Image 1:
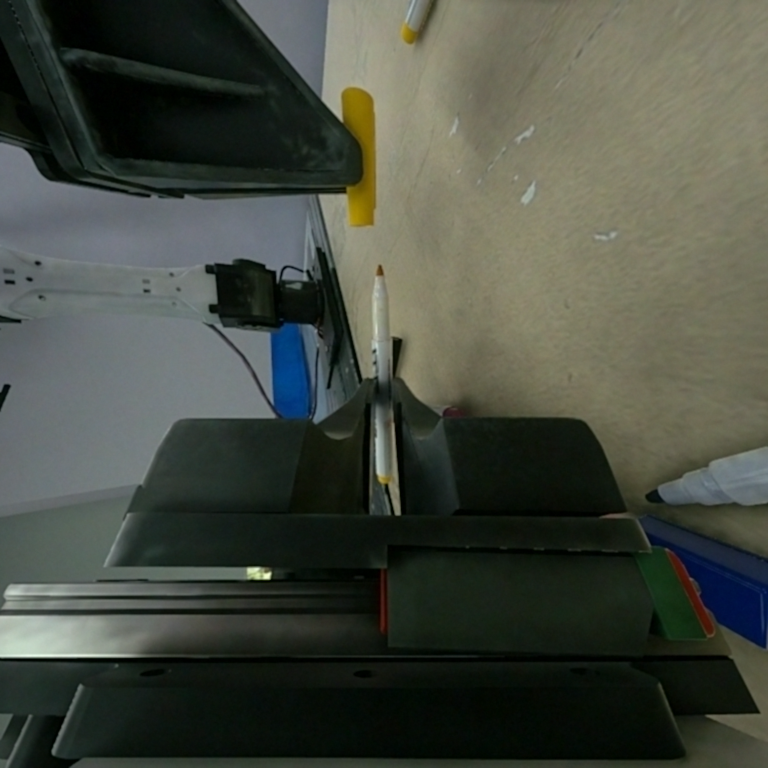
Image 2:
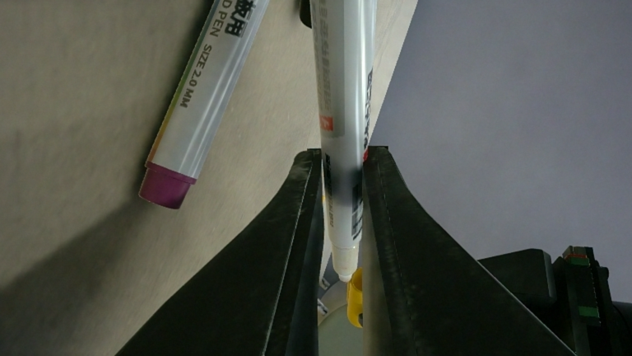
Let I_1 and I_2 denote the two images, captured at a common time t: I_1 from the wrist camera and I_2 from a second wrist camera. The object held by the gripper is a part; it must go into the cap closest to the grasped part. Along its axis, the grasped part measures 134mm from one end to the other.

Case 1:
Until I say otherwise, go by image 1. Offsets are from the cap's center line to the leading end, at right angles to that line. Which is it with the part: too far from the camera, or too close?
Too close to the camera, 7.0 mm.

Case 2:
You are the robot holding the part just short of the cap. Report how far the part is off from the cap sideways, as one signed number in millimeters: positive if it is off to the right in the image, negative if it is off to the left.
+7.3 mm

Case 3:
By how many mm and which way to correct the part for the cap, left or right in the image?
7.3 mm left

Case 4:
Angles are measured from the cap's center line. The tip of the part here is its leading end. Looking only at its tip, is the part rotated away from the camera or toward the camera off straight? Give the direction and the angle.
Toward the camera, 2°

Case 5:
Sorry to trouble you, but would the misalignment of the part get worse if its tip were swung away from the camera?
No

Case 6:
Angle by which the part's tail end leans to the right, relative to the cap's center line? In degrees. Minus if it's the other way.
1

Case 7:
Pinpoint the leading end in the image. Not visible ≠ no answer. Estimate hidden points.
(379,264)

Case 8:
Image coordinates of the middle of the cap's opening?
(361,226)

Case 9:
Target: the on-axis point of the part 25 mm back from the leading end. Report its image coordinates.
(381,320)

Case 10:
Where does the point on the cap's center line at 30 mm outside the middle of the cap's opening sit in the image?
(364,297)

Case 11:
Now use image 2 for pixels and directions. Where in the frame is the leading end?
(345,281)

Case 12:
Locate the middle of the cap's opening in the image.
(364,280)

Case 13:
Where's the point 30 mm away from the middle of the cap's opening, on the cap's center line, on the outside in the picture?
(368,245)

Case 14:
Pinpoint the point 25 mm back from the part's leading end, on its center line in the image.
(345,247)

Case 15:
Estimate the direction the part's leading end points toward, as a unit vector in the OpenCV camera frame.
[0.05, 0.60, 0.80]

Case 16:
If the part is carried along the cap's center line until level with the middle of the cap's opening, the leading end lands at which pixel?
(344,296)

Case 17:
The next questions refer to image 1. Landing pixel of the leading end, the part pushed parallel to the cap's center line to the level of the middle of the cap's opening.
(379,225)

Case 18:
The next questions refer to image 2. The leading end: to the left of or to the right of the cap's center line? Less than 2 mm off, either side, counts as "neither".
left

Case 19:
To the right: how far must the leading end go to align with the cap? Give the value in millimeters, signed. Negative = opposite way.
7.0

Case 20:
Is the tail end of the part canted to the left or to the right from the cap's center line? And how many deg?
1 degree left

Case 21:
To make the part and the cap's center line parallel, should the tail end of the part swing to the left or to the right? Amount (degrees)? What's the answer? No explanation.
1 degree right
